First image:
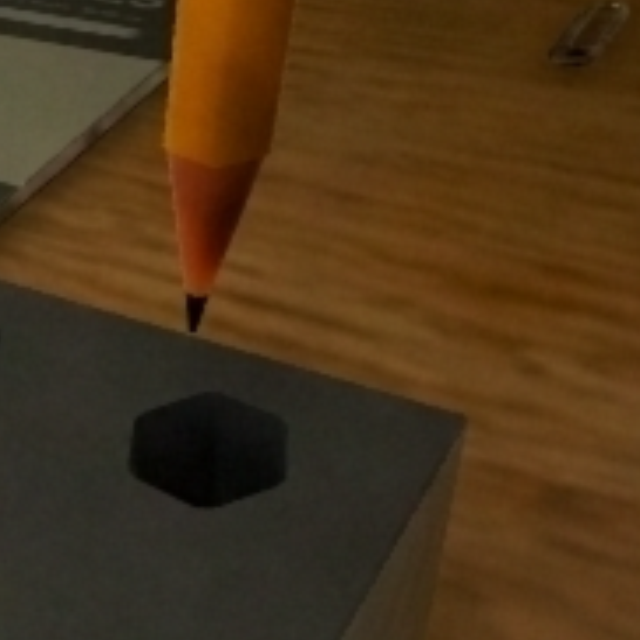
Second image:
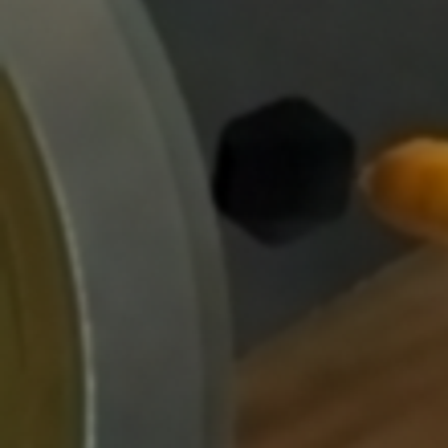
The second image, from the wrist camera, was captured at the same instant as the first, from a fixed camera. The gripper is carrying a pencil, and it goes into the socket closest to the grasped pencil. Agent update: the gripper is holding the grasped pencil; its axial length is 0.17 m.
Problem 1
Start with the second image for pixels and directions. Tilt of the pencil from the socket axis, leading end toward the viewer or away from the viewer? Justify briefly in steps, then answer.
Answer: If it were straight, the pencil would be seen about 19° from end-on
It's seen about 15° from end-on
Its tail end leans 19 - 15 = 4° toward the viewer, so its leading end points away from the viewer
Answer: away
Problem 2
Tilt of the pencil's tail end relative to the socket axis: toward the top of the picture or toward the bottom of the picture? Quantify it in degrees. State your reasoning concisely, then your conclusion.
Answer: Leading end at x=357, y=175
20 mm back along its center line: x=425, y=187
If it were straight, that would be at x=443, y=169
The difference has a component of 16.4 px toward the bottom of the picture
At about 12.68 px/mm, that's 16.4 / 12.68 = 1.3 mm
Its tail end leans asin(1.3 / 20) = 4° that way, so its leading end points toward the top of the picture
Answer: 4° down
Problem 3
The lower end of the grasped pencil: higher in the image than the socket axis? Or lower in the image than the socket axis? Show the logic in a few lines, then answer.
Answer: Leading end at x=357, y=175, socket at x=284, y=170
Gap along the axis ≈ 9.4 mm
Pushed straight in, it lands at x=320, y=178
Its miss has a component of 9.9 px toward the bottom of the picture
Scale that way ≈ 11.47 px/mm
Offset = 9.9 / 11.47 = 0.9 mm
Answer: lower
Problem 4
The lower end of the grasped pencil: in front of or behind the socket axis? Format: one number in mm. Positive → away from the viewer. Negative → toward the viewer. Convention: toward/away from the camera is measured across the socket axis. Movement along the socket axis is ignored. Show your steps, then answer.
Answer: The second image: leading end at x=357, y=175, socket at x=284, y=170
The first image: leading end at x=192, y=331, socket at x=208, y=447
Let g be the gap along the axis, d the offset away from the second image's camera, and s the offset downward in the second image
s ≈ 0.9 mm
In the second image it looks 5.8 mm out along the axis: 0.3 g + 0.95 d - 0.01 s = 5.8
In the first image it looks 8.8 mm out along the axis: 0.72 g + 0.55 d + 0.43 s = 8.8
Solving: g = 9.2 mm, d = 3.2 mm
Answer: 3.2
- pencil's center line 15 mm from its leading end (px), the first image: x=213, y=162
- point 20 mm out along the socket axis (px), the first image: x=209, y=238
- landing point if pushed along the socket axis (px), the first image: x=192, y=421
